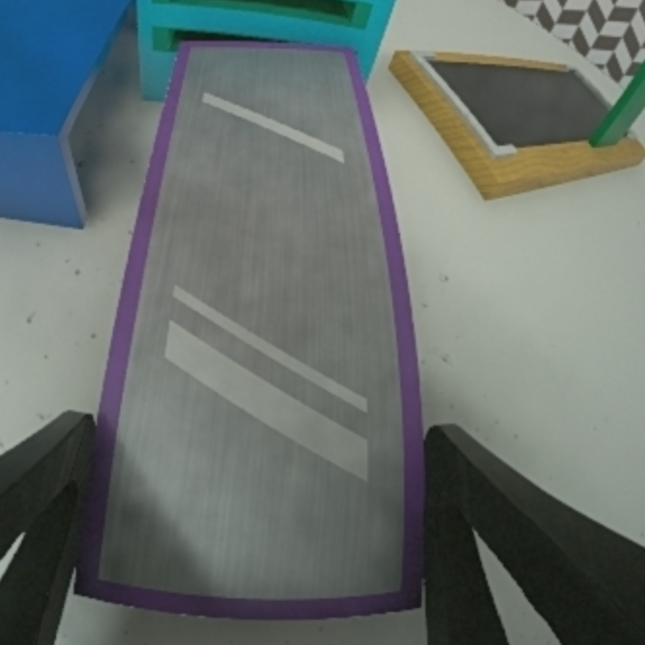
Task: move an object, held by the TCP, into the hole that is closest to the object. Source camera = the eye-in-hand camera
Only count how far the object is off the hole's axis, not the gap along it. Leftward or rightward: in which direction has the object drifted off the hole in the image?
Rightward

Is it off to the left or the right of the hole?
right

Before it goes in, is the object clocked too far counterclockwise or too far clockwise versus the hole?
counterclockwise
